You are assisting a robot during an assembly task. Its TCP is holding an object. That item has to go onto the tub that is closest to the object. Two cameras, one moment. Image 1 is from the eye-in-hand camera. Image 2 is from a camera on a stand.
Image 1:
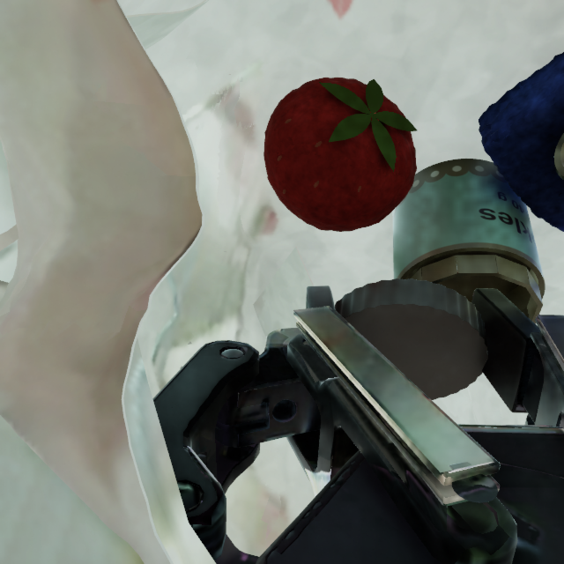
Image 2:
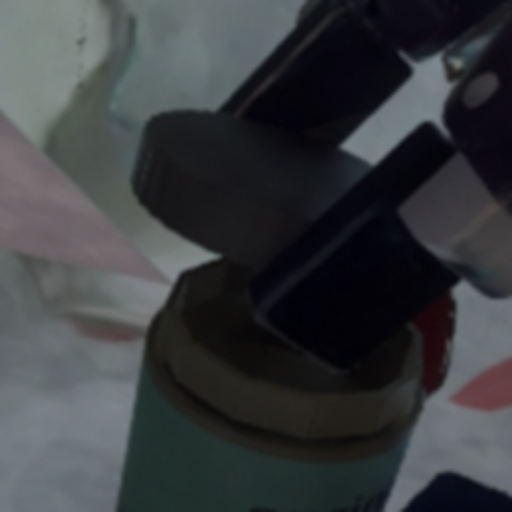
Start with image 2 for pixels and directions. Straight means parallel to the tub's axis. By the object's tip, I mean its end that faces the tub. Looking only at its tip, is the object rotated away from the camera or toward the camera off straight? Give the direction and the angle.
Toward the camera, 4.1°
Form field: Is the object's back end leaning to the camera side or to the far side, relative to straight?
The back end leans 4.1° to the far side.
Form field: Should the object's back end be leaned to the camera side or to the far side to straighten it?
The back end should be leaned 4.1° to the camera side.
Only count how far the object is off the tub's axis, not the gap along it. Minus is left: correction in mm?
9.0 mm
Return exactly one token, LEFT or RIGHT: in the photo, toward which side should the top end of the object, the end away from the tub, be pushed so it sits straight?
LEFT
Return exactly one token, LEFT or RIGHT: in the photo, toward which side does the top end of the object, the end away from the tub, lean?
RIGHT
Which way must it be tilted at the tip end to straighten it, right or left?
right
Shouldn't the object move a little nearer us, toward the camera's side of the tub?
Yes
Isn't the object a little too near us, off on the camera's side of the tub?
No
